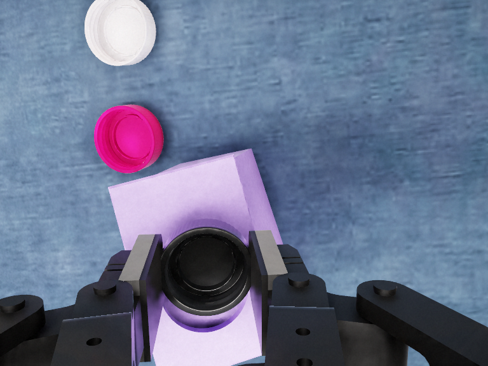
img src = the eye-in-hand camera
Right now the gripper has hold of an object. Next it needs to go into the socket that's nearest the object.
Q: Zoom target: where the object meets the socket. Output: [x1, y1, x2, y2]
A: [60, 96, 330, 366]
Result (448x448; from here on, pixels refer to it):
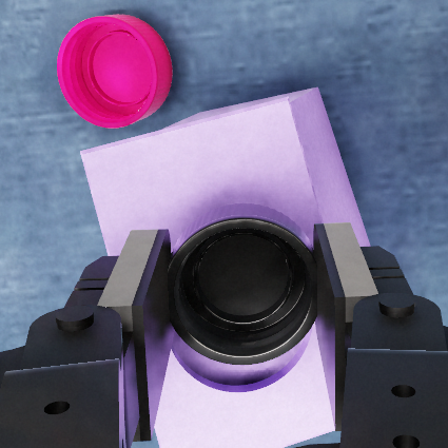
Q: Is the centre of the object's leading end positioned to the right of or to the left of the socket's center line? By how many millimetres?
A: Right, 0.3 mm
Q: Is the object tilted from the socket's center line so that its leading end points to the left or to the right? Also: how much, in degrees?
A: Right, 3.6°
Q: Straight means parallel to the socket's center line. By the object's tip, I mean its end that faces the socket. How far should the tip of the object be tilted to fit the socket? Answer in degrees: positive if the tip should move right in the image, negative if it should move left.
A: -3.6°
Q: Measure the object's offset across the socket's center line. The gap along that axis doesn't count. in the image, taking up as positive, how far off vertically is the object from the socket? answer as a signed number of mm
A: +9.6 mm
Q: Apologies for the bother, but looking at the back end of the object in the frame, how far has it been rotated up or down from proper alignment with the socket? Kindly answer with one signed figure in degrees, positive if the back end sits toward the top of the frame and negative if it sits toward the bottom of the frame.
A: -16.8°
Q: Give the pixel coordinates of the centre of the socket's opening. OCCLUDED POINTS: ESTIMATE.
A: (240, 317)
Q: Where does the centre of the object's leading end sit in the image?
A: (243, 271)
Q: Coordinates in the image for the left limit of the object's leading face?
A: (168, 271)
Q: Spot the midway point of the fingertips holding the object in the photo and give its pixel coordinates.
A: (243, 288)
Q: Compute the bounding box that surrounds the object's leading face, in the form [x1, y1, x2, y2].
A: [168, 201, 317, 339]
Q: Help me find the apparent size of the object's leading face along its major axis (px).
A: 149 px
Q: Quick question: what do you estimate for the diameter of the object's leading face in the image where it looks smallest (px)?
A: 138 px
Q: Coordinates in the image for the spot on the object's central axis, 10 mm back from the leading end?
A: (243, 292)
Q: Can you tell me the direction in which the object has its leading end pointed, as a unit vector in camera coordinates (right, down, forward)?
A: [-0.07, -0.23, 0.97]
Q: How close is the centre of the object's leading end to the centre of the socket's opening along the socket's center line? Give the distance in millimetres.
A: Hard to tell from nearly end-on: probably 0 to 16 mm. A look from the side would settle it.
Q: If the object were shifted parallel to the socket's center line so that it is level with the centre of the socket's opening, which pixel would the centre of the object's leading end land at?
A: (241, 269)
